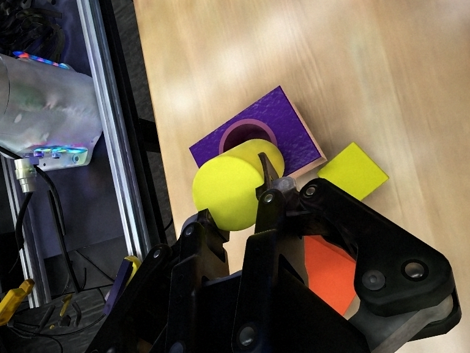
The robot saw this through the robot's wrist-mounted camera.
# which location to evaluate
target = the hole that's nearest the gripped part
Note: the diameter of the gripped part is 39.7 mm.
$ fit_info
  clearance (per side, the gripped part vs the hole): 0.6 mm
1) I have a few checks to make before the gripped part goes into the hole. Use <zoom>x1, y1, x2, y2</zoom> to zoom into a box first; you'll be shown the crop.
<zoom>160, 80, 310, 230</zoom>
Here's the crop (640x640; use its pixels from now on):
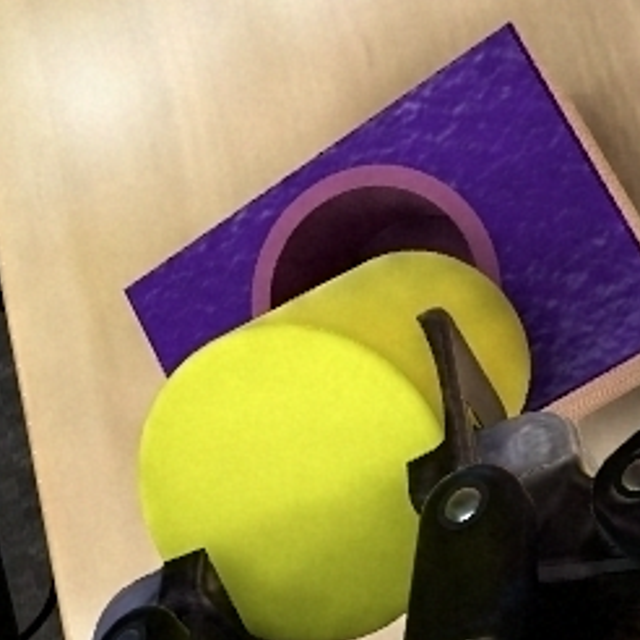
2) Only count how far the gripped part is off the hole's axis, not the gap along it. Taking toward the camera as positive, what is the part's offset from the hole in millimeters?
13.2 mm
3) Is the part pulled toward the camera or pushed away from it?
pulled
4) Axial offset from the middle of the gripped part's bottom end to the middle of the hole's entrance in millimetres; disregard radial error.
6.2 mm
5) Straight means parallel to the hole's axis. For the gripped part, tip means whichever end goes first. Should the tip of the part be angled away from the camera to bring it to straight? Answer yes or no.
no
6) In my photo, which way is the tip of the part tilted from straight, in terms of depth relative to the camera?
Away from the camera
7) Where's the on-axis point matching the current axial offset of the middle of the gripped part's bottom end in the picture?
(359, 294)
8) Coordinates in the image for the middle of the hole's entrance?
(371, 298)
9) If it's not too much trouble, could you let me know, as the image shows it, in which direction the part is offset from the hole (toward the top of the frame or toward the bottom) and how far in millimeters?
Toward the bottom of the frame, 9.9 mm
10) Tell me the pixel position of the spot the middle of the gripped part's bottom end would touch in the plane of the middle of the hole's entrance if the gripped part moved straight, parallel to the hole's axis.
(427, 365)
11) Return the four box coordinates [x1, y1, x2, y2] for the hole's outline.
[269, 186, 479, 409]
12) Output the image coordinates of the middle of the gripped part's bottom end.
(417, 363)
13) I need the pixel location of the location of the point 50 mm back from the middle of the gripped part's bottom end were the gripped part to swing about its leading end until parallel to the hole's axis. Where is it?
(306, 349)
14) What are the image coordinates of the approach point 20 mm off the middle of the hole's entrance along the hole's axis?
(330, 287)
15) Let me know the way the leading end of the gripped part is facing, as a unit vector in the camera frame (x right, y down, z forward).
[0.27, -0.23, 0.93]
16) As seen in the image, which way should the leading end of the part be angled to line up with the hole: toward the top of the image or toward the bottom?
bottom
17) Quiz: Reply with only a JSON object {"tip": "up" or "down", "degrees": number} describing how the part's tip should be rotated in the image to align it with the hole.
{"tip": "down", "degrees": 12.1}
